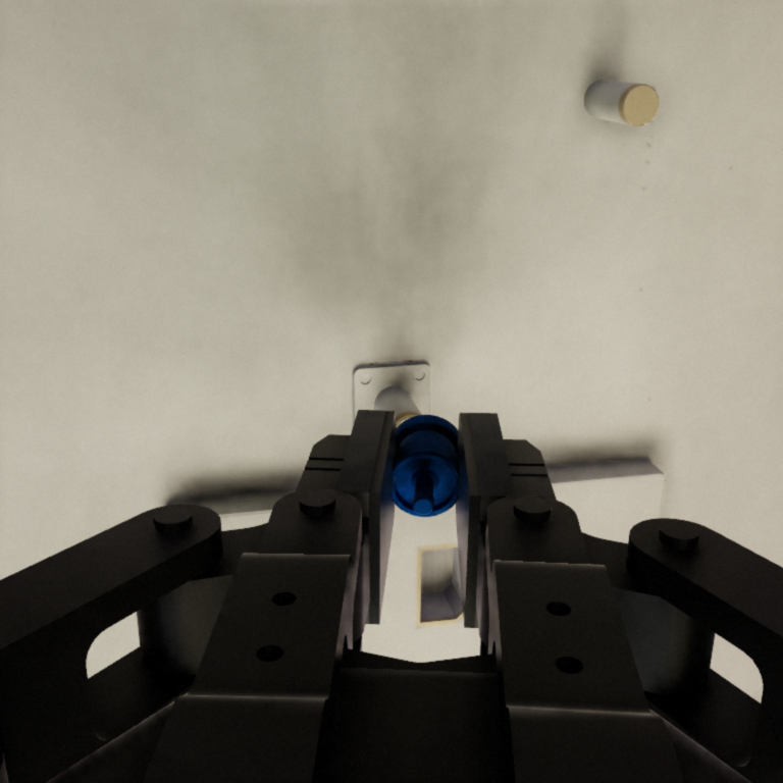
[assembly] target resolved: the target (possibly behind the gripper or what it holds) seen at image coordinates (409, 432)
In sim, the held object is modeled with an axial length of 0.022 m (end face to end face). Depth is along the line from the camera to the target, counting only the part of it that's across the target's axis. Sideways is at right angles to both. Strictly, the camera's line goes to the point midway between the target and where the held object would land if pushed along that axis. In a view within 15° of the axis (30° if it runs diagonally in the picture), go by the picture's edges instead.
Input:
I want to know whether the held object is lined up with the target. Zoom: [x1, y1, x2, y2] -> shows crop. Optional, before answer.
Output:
[310, 350, 510, 550]
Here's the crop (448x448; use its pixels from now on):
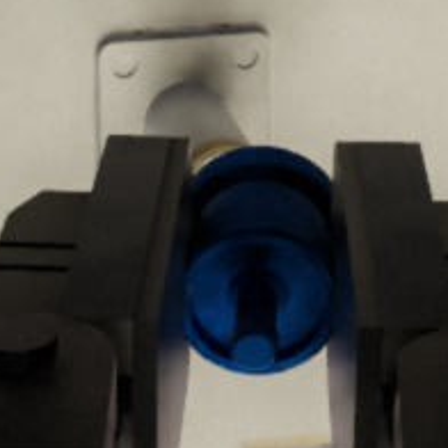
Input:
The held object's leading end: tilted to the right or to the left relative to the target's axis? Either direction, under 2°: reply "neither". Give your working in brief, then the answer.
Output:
Leading end at (262, 215)
20 mm back along its center line: (256, 338)
If it were straight, that would be at (326, 325)
The difference has a component of 66.7 px to the left
At about 13.05 px/mm, that's 66.7 / 13.05 = 5.1 mm
Its tail end leans asin(5.1 / 20) = 15° that way, so its leading end points to the right
Final answer: right
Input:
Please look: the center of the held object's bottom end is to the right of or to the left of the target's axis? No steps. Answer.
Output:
right
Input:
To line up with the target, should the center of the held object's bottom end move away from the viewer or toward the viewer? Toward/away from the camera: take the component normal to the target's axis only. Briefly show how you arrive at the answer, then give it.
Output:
Leading end at (262, 215), target at (223, 184)
Gap along the axis ≈ 11.8 mm
Pushed straight on, it lands at (231, 160)
Its miss has a component of 17.4 px toward the viewer
Scale that way ≈ 9.71 px/mm
Offset = 17.4 / 9.71 = 1.8 mm
Final answer: away
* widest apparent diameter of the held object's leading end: 164 px
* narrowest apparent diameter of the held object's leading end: 141 px
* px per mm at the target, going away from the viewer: 9.7
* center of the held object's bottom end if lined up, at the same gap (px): (254, 240)
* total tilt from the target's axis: 16°
